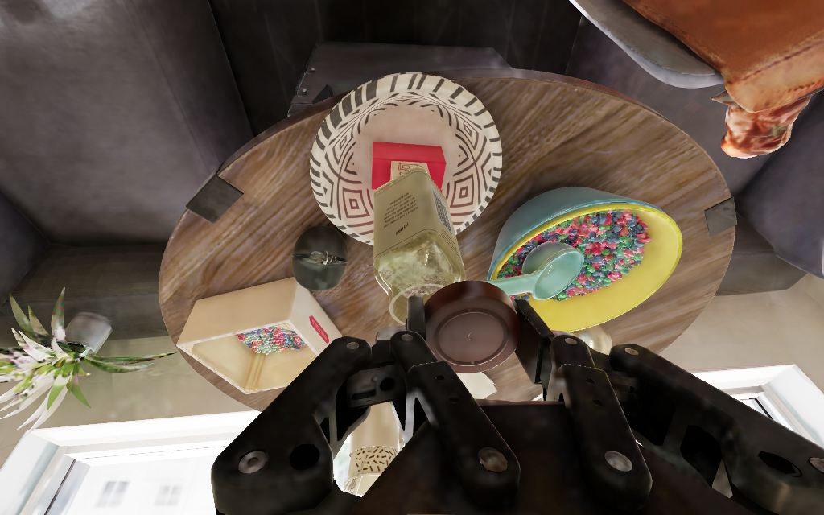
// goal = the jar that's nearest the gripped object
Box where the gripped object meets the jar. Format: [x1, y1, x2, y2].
[290, 170, 570, 450]
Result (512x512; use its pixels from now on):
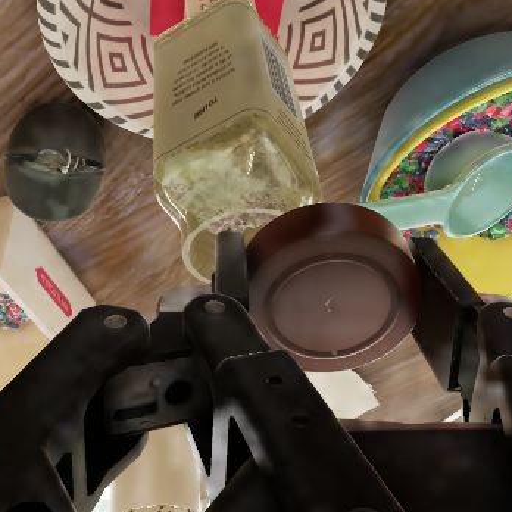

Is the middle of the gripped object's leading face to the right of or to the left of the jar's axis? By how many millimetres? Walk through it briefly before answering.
Leading end at (323, 274), jar at (247, 251)
Gap along the axis ≈ 19.5 mm
Pushed straight on, it lands at (310, 216)
Its miss has a component of 67.9 px to the right
Scale that way ≈ 3.5 px/mm
Offset = 67.9 / 3.5 = 19.4 mm
So: Right, 19.4 mm

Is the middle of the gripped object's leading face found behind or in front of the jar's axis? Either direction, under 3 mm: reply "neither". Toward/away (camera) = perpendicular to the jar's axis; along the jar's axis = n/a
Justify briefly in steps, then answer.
Leading end at (323, 274), jar at (247, 251)
Gap along the axis ≈ 19.5 mm
Pushed straight on, it lands at (310, 216)
Its miss has a component of 23.6 px toward the viewer
Scale that way ≈ 2.17 px/mm
Offset = 23.6 / 2.17 = 10.9 mm
So: In front

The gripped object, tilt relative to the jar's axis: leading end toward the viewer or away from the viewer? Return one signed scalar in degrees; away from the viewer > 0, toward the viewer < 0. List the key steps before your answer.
If it were straight, the gripped object would be seen about 56° from end-on
It's seen about 41° from end-on
Its rear end leans 56 - 41 = 15° toward the viewer, so its leading end points away from the viewer
So: 15

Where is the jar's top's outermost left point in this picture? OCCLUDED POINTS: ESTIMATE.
(183, 262)

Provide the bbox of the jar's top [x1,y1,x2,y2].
[182, 208, 312, 289]

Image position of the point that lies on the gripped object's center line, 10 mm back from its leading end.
(329, 301)

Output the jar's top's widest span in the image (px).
131 px

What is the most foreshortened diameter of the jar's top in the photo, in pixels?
80 px

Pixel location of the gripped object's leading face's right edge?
(412, 261)

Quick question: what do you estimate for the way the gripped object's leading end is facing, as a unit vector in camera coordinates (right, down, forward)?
[-0.01, -0.50, 0.87]

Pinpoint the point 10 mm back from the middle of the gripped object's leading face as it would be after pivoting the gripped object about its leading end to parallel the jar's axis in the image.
(331, 308)
